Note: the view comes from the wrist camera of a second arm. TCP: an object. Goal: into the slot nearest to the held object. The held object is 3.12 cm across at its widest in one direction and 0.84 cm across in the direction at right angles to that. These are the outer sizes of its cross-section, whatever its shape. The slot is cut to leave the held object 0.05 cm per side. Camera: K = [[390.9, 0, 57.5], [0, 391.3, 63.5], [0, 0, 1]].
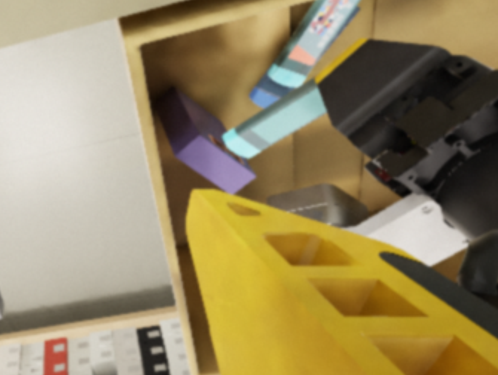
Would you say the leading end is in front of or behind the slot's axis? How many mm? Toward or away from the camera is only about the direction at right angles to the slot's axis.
Can't tell exactly from this view: somewhere between 14.0 mm in front and 9.0 mm behind. A closer look or another angle would help.
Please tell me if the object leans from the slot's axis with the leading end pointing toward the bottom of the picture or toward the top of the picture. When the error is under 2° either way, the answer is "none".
up
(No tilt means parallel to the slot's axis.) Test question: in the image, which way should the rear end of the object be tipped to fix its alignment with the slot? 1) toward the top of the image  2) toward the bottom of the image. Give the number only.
1
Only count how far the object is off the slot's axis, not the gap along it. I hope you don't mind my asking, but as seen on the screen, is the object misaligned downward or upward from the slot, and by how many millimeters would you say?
Downward, 2.0 mm
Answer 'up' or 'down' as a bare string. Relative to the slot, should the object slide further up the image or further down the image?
up
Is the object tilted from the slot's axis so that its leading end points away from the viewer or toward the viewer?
away
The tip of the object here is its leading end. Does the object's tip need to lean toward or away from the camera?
It needs to lean toward the camera.
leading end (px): [231, 149]
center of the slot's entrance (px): [226, 149]
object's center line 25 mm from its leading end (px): [258, 132]
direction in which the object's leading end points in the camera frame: [-0.60, 0.61, 0.51]
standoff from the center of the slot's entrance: 3.7 mm
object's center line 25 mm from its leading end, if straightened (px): [256, 128]
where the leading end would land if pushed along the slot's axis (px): [228, 152]
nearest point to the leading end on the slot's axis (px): [230, 146]
